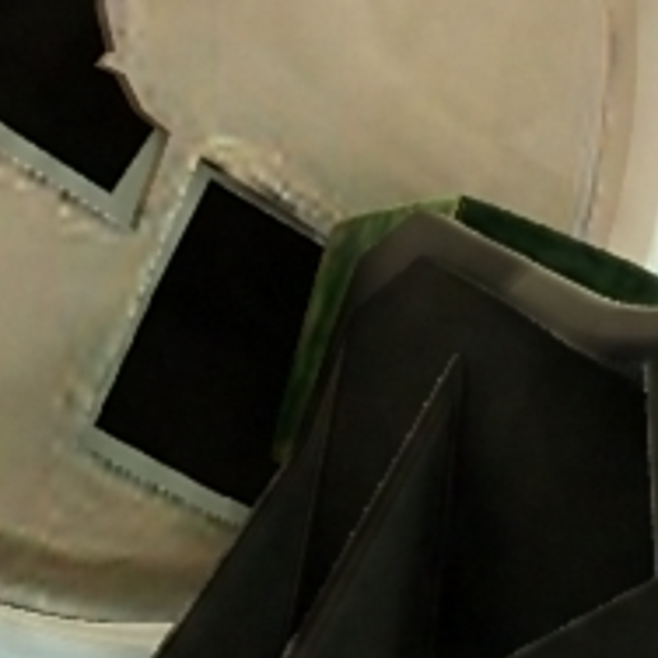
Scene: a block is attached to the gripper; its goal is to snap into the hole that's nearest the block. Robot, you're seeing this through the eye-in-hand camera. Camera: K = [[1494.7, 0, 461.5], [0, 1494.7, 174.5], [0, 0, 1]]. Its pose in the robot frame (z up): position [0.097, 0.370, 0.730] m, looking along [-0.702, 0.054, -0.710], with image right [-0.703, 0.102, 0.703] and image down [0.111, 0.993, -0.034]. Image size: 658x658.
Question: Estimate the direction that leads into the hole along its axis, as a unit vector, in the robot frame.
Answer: [0.00, 0.00, -1.00]
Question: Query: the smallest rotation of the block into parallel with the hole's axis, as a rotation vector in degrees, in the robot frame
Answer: [-7, -12, 0]
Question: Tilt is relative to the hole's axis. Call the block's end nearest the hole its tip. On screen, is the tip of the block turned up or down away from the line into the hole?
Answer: down
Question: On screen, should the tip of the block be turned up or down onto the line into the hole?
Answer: up
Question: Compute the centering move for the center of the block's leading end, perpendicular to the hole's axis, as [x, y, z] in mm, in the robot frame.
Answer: [17.2, -4.1, 0.0]
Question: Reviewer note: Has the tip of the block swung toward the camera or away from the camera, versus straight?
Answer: The tip has swung 13° away from the camera.
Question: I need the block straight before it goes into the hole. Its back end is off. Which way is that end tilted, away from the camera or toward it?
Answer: Toward the camera.
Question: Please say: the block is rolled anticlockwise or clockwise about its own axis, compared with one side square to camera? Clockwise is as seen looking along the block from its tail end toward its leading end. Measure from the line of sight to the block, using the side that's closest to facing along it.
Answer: clockwise
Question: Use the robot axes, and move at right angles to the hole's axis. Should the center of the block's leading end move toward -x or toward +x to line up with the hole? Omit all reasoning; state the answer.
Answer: +x
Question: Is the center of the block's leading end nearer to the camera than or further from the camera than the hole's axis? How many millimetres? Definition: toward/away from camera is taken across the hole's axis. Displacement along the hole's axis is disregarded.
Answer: further, 18 mm
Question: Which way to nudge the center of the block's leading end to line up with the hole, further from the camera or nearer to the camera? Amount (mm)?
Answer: nearer, 18 mm
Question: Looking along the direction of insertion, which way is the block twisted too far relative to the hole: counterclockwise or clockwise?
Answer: counterclockwise
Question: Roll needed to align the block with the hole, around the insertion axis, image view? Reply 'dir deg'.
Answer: cw 7
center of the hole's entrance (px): (265, 365)
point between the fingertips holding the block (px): (504, 291)
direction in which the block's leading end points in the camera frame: [-0.53, 0.12, 0.84]
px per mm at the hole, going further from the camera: 7.1
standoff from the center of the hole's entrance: 4 mm
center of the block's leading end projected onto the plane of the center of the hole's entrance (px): (381, 370)
